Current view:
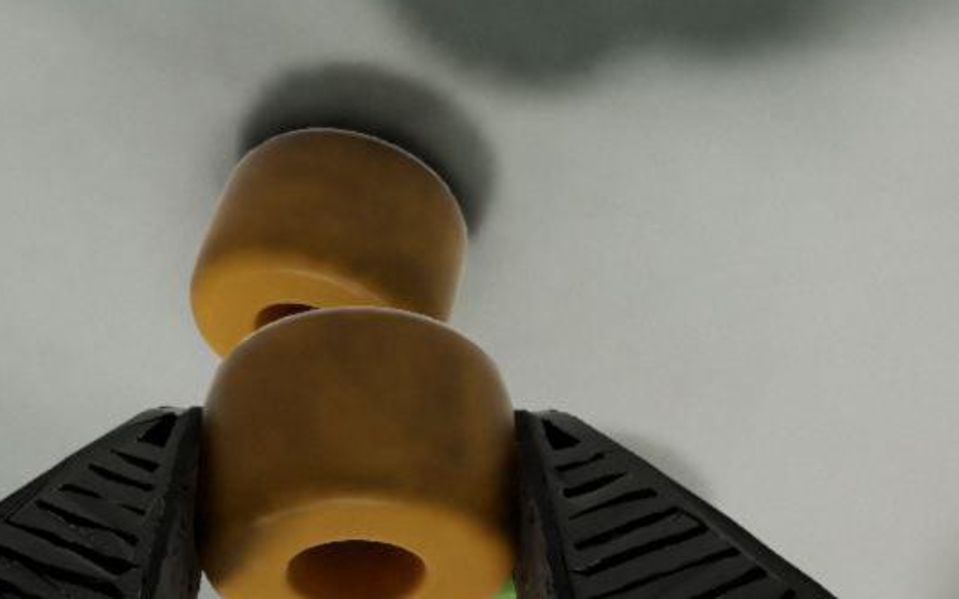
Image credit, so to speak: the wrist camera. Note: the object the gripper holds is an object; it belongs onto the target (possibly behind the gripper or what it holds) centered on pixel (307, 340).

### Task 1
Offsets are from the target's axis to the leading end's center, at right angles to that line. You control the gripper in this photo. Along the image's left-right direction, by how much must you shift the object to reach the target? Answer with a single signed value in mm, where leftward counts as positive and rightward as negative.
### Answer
+6.1 mm
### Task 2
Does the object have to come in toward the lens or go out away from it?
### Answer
out
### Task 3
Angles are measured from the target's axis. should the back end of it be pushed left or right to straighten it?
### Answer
left
